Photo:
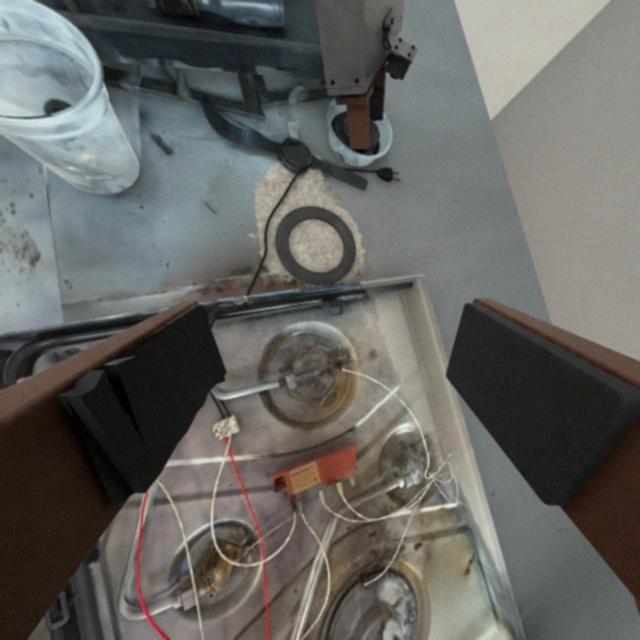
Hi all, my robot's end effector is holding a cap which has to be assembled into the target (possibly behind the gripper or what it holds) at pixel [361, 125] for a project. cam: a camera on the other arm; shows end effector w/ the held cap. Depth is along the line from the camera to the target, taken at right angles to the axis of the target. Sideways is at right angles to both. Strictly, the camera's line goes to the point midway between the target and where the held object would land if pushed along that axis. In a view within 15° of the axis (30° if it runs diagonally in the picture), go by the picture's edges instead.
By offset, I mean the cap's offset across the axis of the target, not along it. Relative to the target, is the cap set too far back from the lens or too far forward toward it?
Too far forward toward the lens, 27.8 mm.
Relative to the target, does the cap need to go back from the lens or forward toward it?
Back from the lens, 27.8 mm.
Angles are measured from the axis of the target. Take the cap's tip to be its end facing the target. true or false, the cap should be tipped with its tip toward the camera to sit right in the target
false
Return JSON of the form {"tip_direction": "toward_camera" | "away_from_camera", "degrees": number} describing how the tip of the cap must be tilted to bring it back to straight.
{"tip_direction": "away_from_camera", "degrees": 4}
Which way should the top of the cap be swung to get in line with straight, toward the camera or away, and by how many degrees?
Toward the camera, 4°
